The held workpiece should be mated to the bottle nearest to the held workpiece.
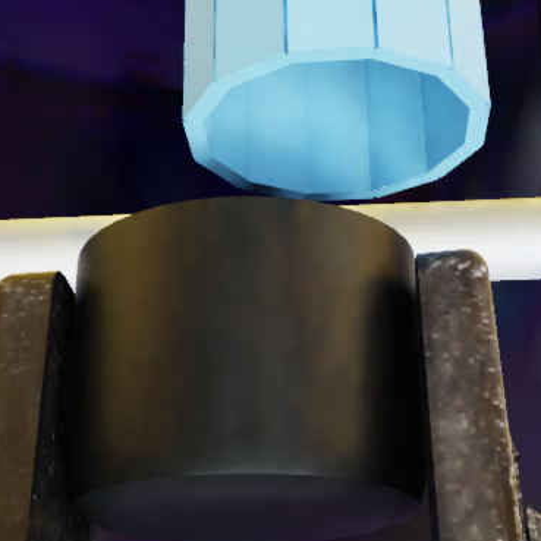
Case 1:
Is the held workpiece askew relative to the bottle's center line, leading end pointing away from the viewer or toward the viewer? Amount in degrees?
1° toward
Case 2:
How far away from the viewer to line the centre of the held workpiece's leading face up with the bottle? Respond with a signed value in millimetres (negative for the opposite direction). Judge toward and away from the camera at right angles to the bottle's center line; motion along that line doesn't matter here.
-13.2
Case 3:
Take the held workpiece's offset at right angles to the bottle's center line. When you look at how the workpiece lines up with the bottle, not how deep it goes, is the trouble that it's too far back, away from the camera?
Yes
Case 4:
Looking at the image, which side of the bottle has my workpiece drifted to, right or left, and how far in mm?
Left, 10.0 mm
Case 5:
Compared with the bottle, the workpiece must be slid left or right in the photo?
Right
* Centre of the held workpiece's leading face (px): (246, 269)
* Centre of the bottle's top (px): (336, 134)
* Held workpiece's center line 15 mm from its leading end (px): (247, 399)
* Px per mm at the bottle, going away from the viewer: 4.8
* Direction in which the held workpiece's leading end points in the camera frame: [-0.01, -0.92, 0.40]
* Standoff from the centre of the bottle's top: 9.5 mm
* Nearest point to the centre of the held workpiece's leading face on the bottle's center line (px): (339, 216)
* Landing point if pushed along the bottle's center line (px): (245, 193)
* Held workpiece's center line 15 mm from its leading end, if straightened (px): (246, 399)
